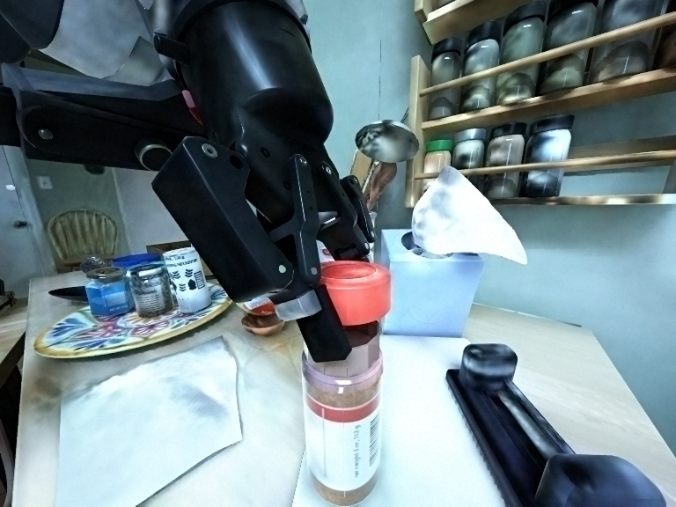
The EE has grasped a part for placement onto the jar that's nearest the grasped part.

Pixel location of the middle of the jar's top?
(341, 325)
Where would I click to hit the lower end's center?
(345, 301)
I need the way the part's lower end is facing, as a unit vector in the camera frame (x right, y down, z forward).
[0.01, 0.98, 0.22]
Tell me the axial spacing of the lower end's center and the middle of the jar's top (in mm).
16.6
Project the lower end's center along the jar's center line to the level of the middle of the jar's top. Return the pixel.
(345, 325)
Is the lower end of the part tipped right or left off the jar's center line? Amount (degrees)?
0°
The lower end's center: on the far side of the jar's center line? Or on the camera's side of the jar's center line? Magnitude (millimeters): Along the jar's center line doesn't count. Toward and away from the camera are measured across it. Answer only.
0.2 mm to the camera's side
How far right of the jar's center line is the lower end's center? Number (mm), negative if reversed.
2.4
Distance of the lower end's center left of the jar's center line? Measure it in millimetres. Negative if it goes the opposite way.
-2.4
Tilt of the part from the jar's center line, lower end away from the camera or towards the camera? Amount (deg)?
1° towards
